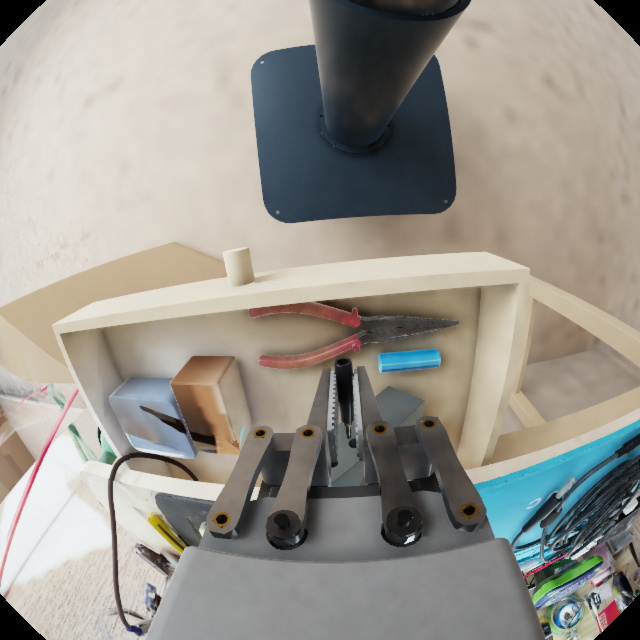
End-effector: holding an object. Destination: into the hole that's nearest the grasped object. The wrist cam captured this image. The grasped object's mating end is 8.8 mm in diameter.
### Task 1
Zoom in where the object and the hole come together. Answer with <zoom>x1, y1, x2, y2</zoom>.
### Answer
<zoom>310, 380, 410, 480</zoom>
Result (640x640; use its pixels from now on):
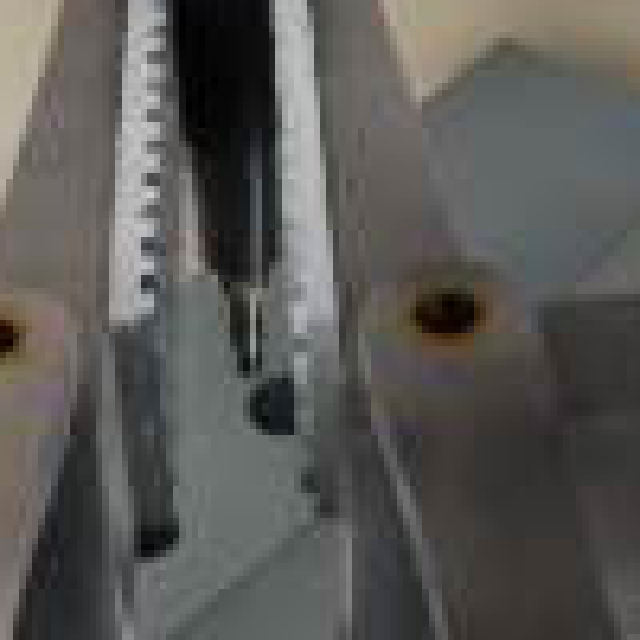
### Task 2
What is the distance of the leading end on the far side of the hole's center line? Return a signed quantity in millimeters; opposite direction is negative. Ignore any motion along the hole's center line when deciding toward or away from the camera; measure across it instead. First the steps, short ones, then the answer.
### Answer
Leading end at (250, 374), hole at (290, 404)
Gap along the axis ≈ 2.2 mm
Pushed straight in, it lands at (251, 388)
Its miss has a component of 19.5 px to the far side
Scale that way ≈ 6.56 px/mm
Offset = 19.5 / 6.56 = 3.0 mm
=> +3.0
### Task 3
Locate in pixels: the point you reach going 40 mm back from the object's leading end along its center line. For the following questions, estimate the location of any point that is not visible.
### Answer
(227, 78)
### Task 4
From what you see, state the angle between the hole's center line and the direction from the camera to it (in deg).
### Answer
44°
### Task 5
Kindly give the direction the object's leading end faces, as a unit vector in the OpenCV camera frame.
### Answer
[0.11, 0.92, 0.37]
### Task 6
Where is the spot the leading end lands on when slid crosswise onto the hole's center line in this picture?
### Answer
(289, 390)
